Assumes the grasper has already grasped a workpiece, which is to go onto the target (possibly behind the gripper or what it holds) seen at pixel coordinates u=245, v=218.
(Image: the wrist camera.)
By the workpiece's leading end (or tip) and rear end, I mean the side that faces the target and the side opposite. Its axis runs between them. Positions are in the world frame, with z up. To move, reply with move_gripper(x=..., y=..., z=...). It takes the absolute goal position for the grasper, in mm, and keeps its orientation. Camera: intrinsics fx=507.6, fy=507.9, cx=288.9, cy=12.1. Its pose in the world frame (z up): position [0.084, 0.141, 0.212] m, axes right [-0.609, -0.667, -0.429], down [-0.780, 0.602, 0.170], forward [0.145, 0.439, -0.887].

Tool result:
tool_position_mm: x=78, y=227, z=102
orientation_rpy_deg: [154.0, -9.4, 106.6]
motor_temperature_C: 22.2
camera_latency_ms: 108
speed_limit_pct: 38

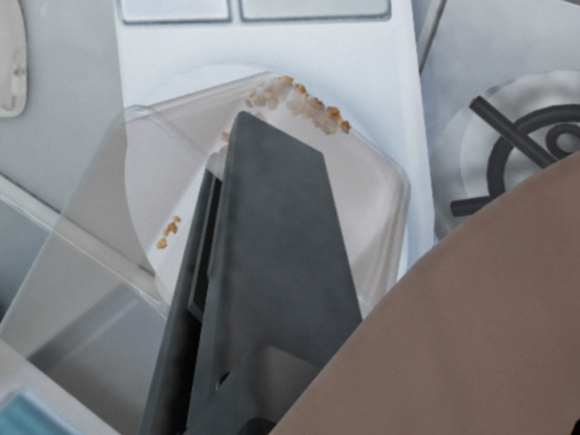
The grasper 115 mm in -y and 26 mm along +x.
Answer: move_gripper(x=104, y=112, z=102)
